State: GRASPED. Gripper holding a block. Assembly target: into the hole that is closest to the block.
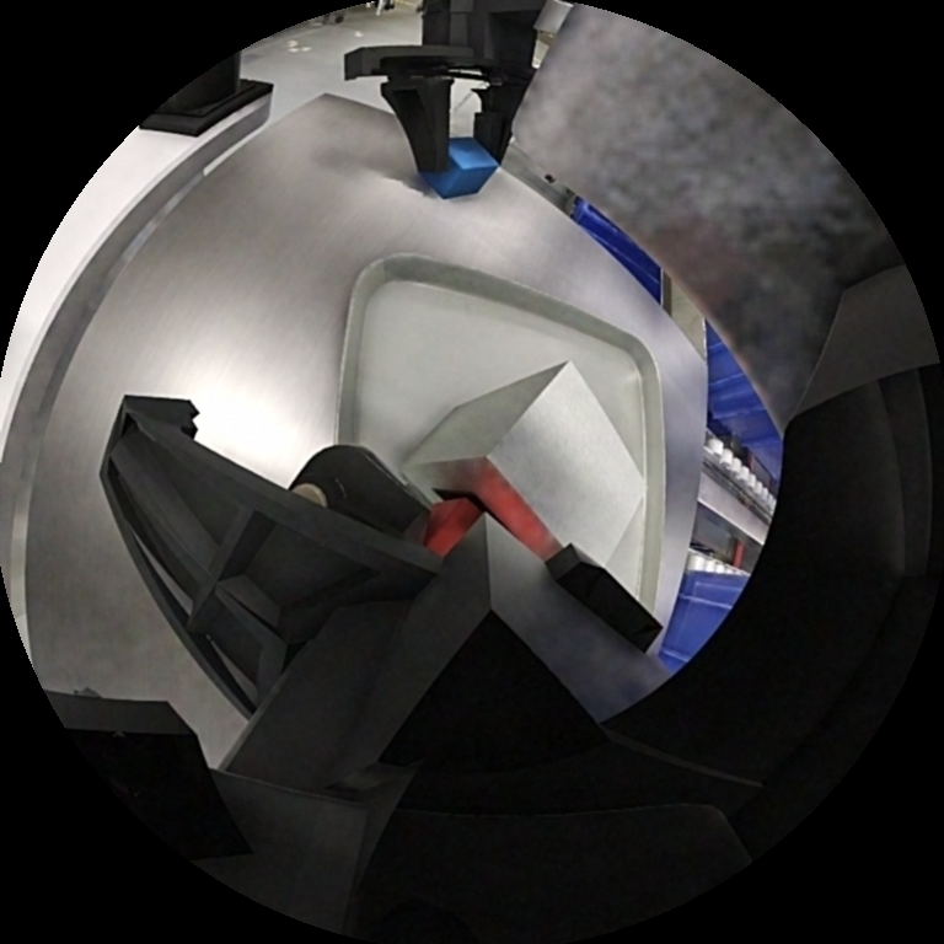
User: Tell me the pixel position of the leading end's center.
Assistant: [481, 527]
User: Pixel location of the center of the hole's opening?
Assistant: [480, 522]
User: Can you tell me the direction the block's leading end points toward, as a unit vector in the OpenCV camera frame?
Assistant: [0.60, -0.72, 0.34]
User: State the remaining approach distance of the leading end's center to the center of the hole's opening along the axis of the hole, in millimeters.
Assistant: 3 mm
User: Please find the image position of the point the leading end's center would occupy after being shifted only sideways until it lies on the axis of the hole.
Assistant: [476, 527]
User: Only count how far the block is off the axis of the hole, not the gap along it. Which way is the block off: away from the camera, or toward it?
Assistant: toward
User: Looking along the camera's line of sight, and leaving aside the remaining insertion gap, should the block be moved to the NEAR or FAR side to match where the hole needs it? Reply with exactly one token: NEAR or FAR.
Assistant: FAR
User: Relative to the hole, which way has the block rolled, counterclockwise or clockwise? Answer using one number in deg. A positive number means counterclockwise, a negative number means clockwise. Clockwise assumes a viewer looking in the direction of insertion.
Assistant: 9
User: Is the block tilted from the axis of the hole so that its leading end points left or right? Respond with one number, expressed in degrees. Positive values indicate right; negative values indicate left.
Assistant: -1
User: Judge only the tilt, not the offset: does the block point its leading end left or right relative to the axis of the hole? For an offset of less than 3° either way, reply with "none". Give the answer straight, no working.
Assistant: none
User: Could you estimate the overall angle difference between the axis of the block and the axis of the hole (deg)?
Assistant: 1°
